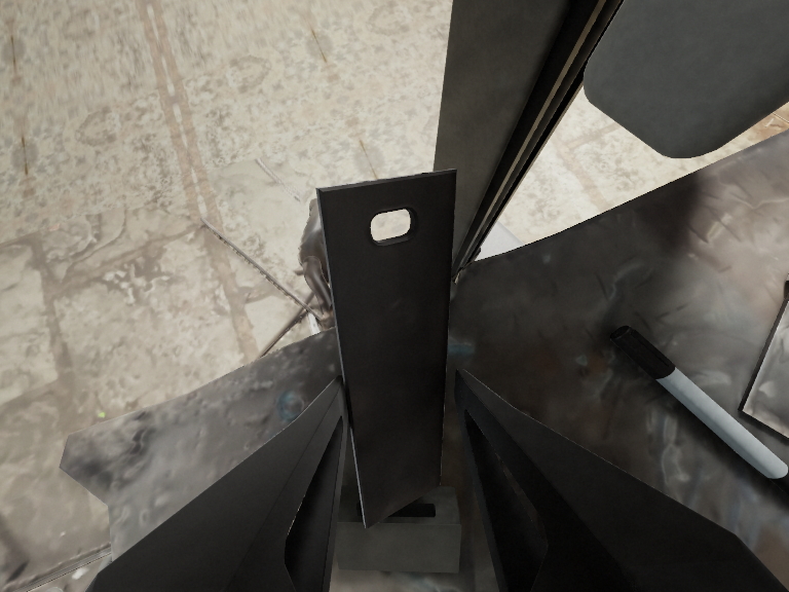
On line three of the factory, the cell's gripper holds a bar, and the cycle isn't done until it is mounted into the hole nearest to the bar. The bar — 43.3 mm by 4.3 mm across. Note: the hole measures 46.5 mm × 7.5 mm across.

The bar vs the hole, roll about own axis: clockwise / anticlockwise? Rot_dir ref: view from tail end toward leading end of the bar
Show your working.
Across its leading end, its midline runs from [364, 525] to [438, 482]
Matched to the hole, that would run from [362, 501] to [446, 503]
So it's rolled about 29° anticlockwise
Answer: anticlockwise
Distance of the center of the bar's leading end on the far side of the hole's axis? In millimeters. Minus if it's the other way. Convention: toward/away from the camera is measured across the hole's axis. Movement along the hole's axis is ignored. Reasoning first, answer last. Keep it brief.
Leading end at [403, 502], hole at [395, 509]
Gap along the axis ≈ 23.4 mm
Pushed straight in, it lands at [405, 531]
Its miss has a component of 22.8 px nearer to the camera
Scale that way ≈ 1.94 px/mm
Offset = 22.8 / 1.94 = 11.8 mm
Answer: -11.8
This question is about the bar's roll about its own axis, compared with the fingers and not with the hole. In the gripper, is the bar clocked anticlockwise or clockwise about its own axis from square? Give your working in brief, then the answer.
Across its leading end, its midline runs from [364, 525] to [438, 482]
Square in the fingers, that would run from [361, 505] to [445, 500]
So it's rolled about 25° anticlockwise
Answer: anticlockwise
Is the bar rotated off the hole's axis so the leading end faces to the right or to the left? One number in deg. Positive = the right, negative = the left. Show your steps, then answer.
Leading end at [403, 502]
50 mm back along its center line: [401, 437]
If it were straight, that would be at [400, 427]
The difference has a component of 0.4 px to the right
At about 2.25 px/mm, that's 0.4 / 2.25 = 0.2 mm
Its tail end leans asin(0.2 / 50) = 0° that way
Answer: 0
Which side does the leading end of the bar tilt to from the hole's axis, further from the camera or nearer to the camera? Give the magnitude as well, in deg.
further, 6 degrees
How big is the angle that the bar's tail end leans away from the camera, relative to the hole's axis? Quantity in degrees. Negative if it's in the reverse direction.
-6
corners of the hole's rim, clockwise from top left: [356, 502], [434, 503], [436, 517], [354, 515]
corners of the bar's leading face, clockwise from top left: [363, 521], [436, 478], [441, 486], [366, 530]
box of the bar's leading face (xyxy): [363, 478, 441, 530]
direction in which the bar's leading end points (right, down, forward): [0.03, 0.90, 0.44]
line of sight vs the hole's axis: 32 degrees
